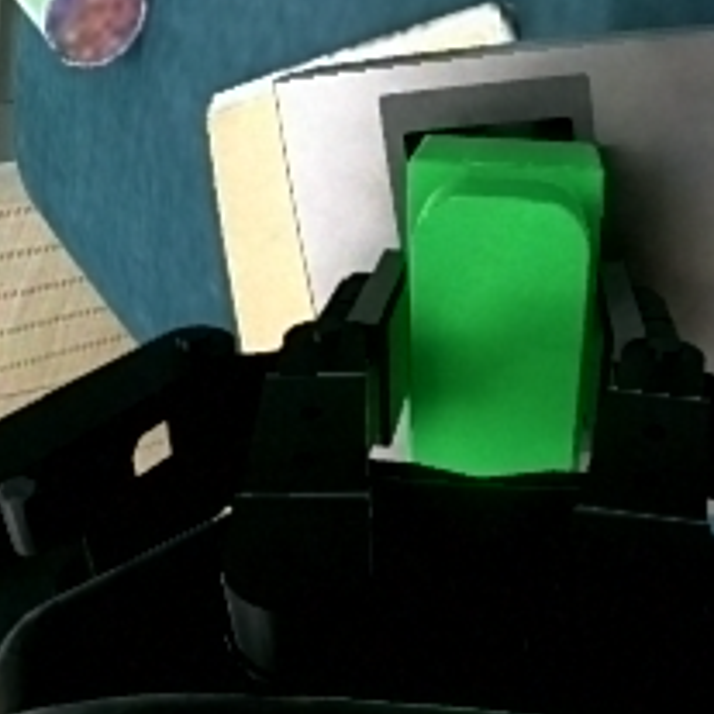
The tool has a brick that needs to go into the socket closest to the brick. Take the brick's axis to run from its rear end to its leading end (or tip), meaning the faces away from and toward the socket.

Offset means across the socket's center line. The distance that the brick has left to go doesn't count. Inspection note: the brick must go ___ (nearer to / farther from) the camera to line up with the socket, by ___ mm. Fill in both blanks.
Nearer to, 2 mm
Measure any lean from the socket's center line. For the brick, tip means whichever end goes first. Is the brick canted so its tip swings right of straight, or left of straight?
Left
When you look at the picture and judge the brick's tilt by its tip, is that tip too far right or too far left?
The tip is too far left.
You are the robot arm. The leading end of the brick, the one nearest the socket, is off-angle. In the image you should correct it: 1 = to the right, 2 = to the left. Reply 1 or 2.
1
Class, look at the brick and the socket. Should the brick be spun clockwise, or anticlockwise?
anticlockwise
